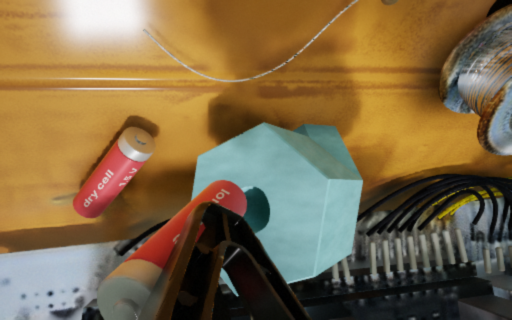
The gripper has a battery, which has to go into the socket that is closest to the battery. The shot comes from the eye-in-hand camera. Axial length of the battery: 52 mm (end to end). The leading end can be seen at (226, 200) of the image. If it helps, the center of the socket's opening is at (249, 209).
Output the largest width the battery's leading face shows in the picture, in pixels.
46
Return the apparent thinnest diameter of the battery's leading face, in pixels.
39
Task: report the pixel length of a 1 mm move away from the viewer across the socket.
2.5
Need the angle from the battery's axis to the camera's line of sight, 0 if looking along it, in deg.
31
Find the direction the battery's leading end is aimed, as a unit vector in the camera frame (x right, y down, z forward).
[0.27, -0.29, 0.92]
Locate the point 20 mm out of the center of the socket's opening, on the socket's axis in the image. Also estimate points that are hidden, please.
(213, 214)
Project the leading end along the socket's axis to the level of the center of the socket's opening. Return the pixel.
(246, 198)
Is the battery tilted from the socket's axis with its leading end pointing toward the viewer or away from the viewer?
away
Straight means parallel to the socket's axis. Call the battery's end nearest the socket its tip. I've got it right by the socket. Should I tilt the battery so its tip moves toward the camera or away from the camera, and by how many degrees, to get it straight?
Tip toward the camera, 11°
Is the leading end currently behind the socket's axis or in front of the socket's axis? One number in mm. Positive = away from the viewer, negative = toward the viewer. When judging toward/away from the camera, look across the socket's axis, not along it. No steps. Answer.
0.8
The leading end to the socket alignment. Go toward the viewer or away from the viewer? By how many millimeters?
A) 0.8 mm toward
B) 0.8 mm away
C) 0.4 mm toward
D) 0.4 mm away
A
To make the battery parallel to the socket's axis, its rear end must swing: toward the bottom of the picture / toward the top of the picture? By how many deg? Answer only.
22° up
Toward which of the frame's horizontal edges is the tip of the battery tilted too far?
Toward the top edge
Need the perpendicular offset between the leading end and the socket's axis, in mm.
3.9
